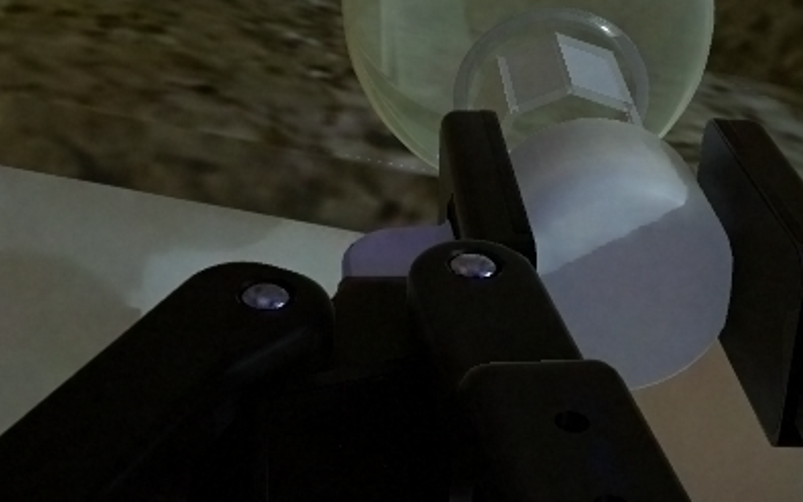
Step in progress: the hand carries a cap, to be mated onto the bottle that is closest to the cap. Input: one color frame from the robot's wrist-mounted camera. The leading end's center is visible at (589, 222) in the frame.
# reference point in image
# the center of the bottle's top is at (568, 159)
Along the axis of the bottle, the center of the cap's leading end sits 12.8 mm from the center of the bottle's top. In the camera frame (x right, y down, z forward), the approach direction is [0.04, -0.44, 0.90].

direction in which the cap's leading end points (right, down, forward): [0.05, -0.28, 0.96]
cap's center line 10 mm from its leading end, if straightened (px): (602, 268)
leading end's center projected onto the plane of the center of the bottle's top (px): (573, 169)
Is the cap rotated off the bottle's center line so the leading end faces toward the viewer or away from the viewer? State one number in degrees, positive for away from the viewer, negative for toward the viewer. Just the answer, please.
9
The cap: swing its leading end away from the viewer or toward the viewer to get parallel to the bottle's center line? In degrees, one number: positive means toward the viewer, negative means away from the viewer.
9
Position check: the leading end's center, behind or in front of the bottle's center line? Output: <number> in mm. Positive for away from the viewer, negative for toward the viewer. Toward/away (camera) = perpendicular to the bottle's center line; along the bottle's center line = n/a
1.6
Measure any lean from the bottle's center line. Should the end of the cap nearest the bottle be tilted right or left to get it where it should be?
right
